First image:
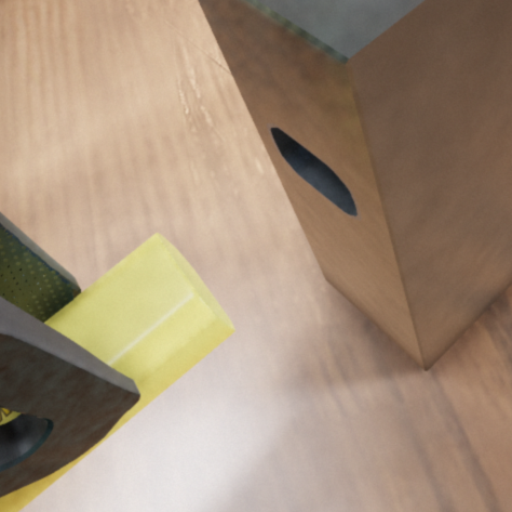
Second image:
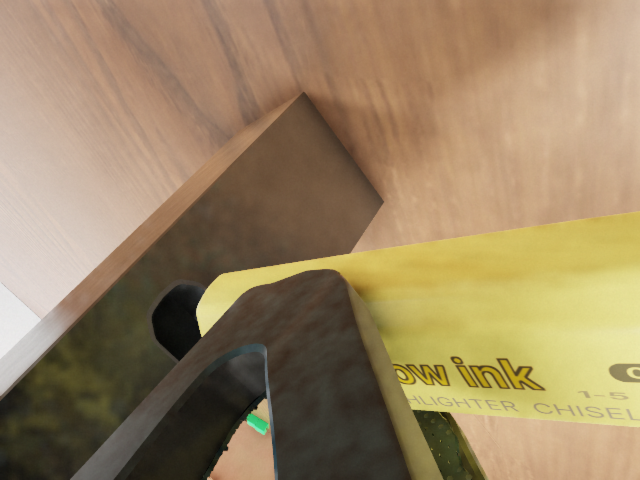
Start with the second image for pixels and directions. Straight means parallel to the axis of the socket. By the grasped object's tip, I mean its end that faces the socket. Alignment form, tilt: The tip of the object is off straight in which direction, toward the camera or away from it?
The tip is off straight by 8° toward the camera.

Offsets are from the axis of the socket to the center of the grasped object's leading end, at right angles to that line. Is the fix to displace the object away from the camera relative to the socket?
Yes
